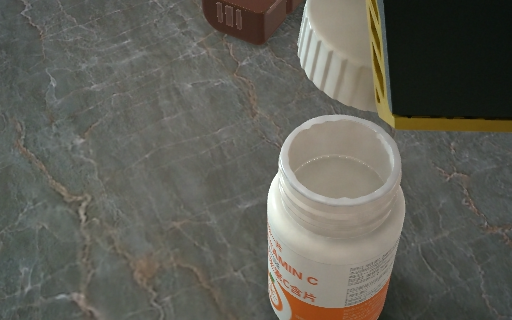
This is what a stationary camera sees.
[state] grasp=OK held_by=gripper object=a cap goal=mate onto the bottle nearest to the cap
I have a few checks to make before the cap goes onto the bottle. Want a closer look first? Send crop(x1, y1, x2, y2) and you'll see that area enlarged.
crop(202, 0, 512, 310)
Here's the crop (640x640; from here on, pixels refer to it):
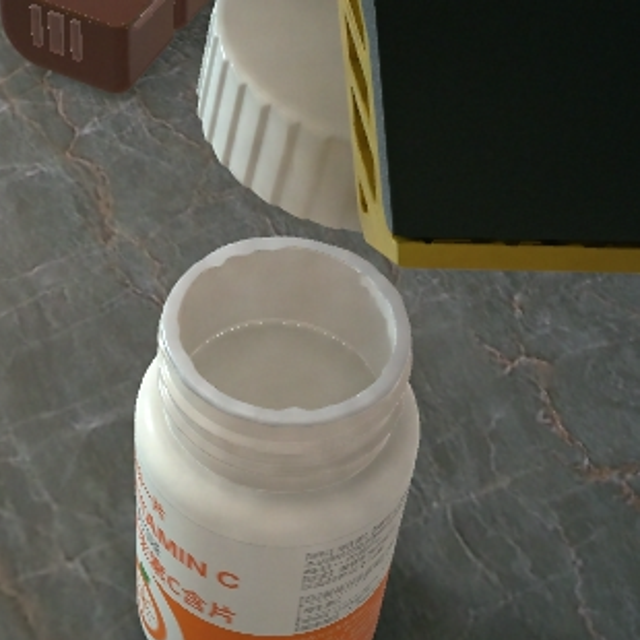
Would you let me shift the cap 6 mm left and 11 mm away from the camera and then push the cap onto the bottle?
No. That move goes the wrong way. Swing the cap's back end 6.4° left and 2.6° away from the camera, pivoting on its leading end. Move the cap 6 mm left and 11 mm toward the camera. Then push it straight on.
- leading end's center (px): [353, 113]
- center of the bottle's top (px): [286, 324]
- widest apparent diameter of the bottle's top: 252 px
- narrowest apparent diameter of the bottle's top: 187 px
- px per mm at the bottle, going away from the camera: 5.3
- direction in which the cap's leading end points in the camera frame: [-0.08, 0.60, 0.80]
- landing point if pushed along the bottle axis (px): [331, 272]
